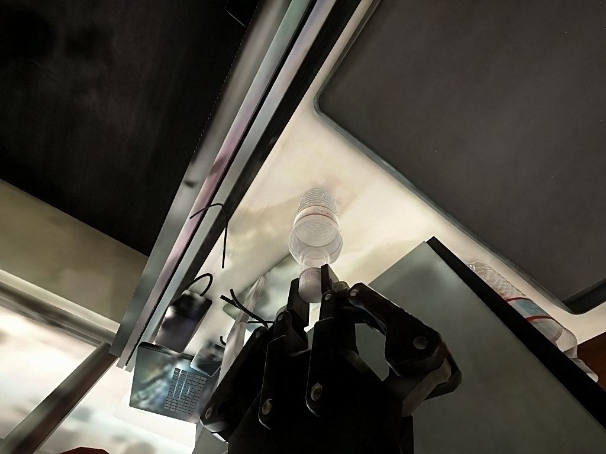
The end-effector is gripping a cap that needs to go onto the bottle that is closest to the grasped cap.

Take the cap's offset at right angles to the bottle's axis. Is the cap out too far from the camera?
Yes
